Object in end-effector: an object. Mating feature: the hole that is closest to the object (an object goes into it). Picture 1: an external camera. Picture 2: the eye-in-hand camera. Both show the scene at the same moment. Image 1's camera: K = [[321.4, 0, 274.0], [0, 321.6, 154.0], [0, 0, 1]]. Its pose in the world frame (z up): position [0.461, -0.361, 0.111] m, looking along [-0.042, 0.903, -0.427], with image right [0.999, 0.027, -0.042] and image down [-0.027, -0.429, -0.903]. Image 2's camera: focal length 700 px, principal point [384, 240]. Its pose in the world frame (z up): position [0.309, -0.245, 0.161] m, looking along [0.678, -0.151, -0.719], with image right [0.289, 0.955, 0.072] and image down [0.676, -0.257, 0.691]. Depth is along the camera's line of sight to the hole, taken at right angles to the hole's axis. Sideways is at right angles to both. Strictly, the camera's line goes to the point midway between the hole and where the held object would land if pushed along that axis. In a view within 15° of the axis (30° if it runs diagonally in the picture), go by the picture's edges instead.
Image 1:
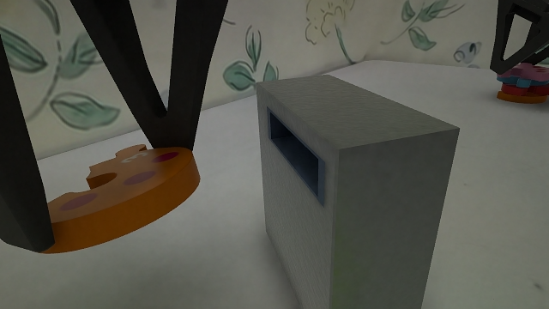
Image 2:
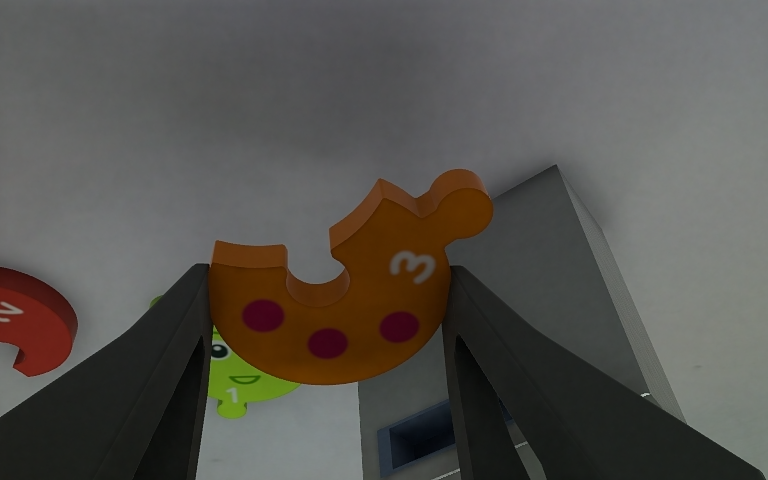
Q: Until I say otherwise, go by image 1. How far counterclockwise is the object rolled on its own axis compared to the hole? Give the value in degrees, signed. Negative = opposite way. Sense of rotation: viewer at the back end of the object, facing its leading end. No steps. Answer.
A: +8

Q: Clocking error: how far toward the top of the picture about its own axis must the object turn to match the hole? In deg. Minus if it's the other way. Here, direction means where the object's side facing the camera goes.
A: -8

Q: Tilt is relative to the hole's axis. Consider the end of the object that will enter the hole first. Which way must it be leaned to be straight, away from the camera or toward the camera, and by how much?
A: Away from the camera, 8°

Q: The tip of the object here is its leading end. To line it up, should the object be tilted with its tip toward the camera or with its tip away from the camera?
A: Tilt it 8° with its tip away from the camera.

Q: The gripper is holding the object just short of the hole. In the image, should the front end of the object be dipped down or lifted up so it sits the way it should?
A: down

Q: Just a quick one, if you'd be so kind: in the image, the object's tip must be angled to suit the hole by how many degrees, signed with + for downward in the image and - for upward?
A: +6°

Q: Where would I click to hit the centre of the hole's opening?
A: [289, 147]

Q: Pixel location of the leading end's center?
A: [196, 167]

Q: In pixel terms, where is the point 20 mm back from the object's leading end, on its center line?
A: [131, 185]

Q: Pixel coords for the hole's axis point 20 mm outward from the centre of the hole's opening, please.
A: [230, 157]

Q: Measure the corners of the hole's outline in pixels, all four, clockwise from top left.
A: [269, 111], [318, 159], [317, 197], [271, 139]

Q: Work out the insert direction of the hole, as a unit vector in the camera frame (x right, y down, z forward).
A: [0.95, -0.16, 0.25]

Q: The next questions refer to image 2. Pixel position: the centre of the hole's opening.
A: [465, 416]

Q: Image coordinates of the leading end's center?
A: [391, 356]

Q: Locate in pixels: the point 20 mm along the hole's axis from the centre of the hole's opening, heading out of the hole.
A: [421, 380]

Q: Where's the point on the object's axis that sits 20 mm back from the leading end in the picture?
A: [342, 298]

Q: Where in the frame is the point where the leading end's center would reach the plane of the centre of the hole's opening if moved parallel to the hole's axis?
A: [462, 412]

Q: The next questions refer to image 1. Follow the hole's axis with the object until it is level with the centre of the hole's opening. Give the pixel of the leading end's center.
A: [290, 151]

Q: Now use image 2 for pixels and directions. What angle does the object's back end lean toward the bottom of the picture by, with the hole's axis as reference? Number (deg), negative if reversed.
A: -9

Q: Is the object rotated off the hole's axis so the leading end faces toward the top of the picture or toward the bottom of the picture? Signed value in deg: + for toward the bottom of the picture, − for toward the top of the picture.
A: +9

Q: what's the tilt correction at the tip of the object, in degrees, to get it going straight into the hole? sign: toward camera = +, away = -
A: -4°

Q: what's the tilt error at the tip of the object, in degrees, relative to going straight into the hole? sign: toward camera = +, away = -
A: +4°
